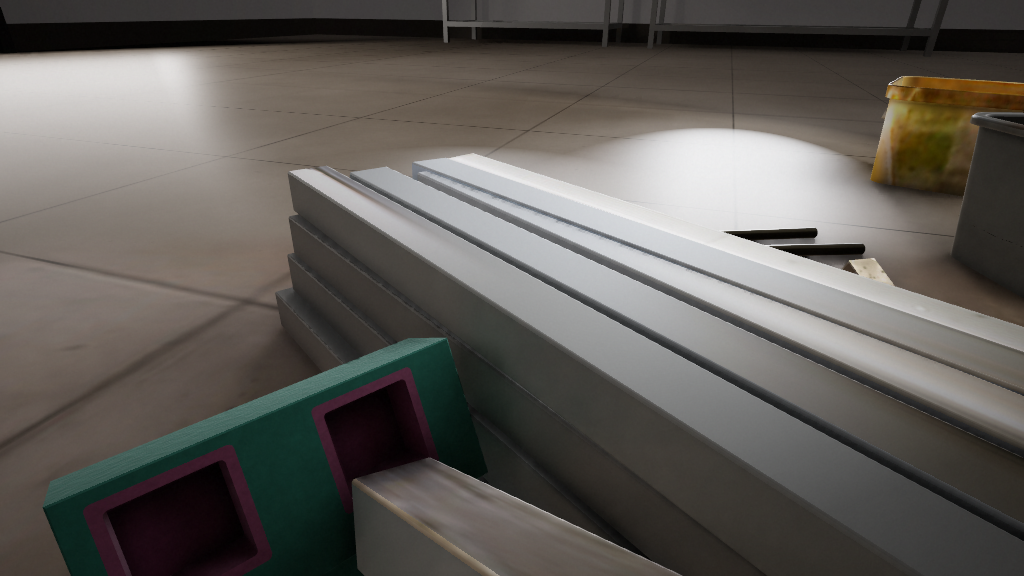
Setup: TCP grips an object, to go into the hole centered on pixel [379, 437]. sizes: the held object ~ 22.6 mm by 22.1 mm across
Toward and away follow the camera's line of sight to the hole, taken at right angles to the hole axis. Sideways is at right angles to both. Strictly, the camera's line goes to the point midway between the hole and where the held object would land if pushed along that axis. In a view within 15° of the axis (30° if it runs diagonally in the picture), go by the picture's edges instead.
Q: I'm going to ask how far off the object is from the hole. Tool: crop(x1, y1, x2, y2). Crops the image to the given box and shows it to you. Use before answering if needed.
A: crop(240, 286, 530, 576)
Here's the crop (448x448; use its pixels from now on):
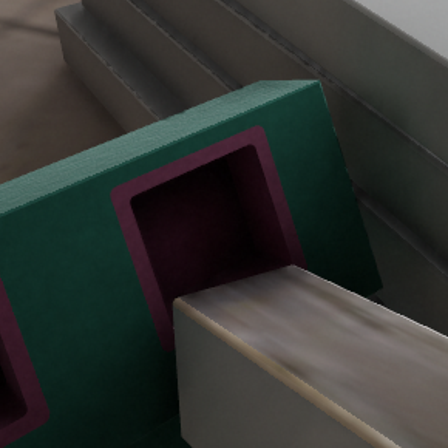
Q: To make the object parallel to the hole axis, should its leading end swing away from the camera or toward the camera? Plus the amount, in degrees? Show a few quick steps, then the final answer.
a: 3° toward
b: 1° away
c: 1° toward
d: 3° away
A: If it were straight, the object would be seen about 30° from end-on
It's seen about 33° from end-on
Its tail end leans 33 - 30 = 3° away from the camera, so its leading end points toward the camera
So: d
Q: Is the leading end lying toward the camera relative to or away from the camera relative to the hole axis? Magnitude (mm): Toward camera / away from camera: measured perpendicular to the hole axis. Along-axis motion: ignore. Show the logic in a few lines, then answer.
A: Leading end at [241, 348], hole at [215, 233]
Gap along the axis ≈ 7.7 mm
Pushed straight in, it lands at [222, 337]
Its miss has a component of 51.8 px away from the camera
Scale that way ≈ 5.22 px/mm
Offset = 51.8 / 5.22 = 9.9 mm
So: away, 9.9 mm
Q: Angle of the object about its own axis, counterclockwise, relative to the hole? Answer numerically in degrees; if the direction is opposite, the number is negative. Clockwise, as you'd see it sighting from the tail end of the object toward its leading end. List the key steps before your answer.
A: Across its leading end, its midline runs from [176, 370] to [300, 328]
Matched to the hole, that would run from [179, 385] to [298, 314]
So it's rolled about 13° clockwise
So: -13
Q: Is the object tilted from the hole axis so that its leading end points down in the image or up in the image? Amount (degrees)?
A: up, 3°
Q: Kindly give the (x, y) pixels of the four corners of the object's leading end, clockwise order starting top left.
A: [171, 298], [296, 263], [305, 393], [181, 441]
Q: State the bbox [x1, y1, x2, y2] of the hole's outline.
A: [128, 142, 293, 332]
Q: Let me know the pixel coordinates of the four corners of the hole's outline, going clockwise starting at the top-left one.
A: [128, 198], [253, 142], [293, 265], [174, 332]
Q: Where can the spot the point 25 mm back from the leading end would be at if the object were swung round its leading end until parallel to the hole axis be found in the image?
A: [318, 392]
